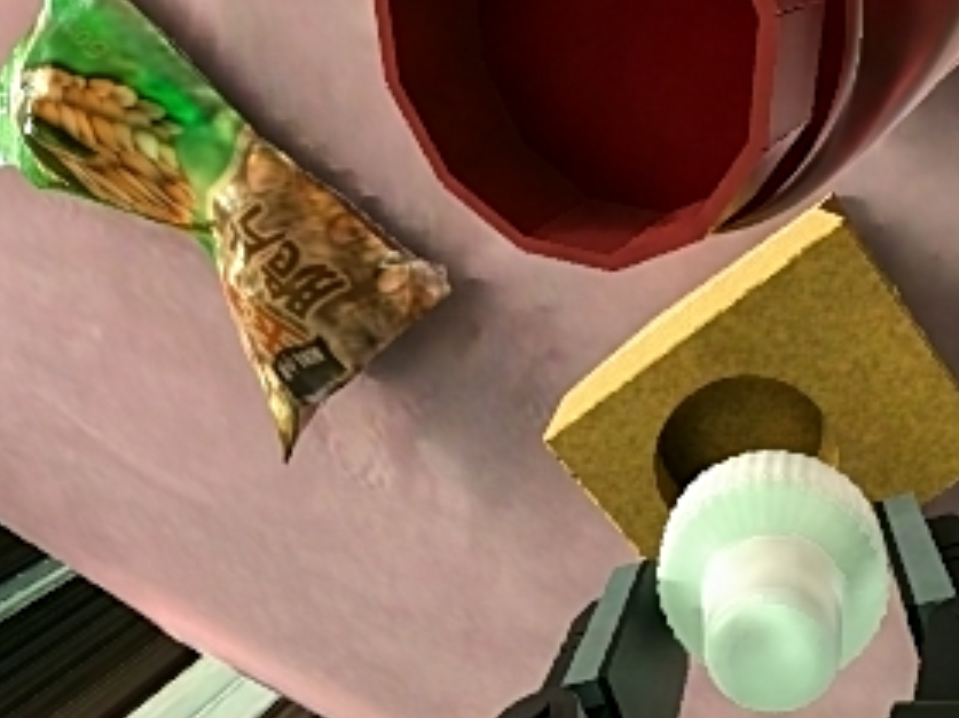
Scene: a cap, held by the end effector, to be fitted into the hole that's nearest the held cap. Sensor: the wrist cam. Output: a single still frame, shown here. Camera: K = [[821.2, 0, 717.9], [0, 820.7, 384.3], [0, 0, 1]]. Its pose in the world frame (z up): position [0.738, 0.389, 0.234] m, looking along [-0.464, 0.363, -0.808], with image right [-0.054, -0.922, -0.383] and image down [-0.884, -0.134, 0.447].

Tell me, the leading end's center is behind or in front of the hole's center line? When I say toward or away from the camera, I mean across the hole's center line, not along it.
behind

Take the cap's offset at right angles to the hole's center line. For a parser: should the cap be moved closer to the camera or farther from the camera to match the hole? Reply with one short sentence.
It should be moved closer to the camera.

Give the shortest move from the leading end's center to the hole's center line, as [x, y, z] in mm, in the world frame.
[2.9, 2.0, 0.2]

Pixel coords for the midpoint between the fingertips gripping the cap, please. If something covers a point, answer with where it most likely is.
(777, 593)

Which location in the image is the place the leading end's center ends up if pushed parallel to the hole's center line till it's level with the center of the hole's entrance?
(755, 476)

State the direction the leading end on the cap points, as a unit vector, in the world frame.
[-0.22, 0.32, -0.92]

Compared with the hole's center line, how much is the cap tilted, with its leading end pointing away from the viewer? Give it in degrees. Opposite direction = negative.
+2

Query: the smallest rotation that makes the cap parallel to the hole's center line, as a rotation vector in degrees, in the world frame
[6, 0, -2]

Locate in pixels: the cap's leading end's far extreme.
(793, 646)

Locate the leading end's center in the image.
(772, 551)

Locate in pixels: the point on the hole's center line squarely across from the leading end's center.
(761, 537)

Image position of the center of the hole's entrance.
(746, 464)

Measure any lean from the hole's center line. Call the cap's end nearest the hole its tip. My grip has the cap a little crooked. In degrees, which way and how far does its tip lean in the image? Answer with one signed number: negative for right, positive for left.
-6°

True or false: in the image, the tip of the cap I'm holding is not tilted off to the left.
True

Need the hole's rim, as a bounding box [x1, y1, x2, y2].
[653, 375, 837, 548]

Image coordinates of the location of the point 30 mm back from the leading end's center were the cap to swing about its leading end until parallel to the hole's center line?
(794, 645)

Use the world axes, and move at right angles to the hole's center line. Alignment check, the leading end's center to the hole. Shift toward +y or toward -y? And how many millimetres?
+y, 2.0 mm

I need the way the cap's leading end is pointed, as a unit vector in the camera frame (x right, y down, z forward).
[0.07, -0.26, 0.96]

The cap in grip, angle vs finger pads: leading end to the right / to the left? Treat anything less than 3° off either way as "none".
none

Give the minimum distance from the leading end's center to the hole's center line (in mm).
3.5 mm
